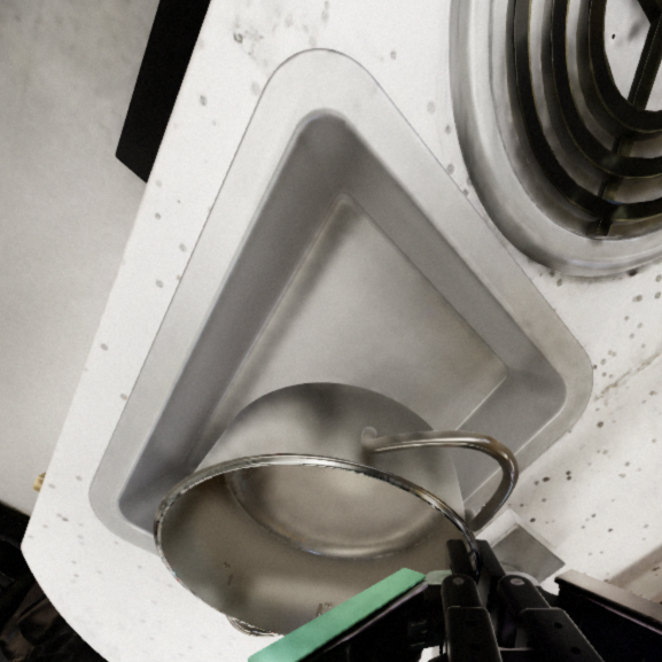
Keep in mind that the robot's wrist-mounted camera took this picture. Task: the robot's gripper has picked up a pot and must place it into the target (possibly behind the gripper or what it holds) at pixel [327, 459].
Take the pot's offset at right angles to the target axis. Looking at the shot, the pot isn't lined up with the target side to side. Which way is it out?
Right
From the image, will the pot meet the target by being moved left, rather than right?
Yes
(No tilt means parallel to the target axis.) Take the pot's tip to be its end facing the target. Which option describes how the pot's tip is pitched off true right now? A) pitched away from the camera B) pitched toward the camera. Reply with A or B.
B
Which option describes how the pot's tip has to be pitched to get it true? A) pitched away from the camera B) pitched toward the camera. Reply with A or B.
A
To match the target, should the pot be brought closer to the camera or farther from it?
Closer
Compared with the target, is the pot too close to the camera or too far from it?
Too far
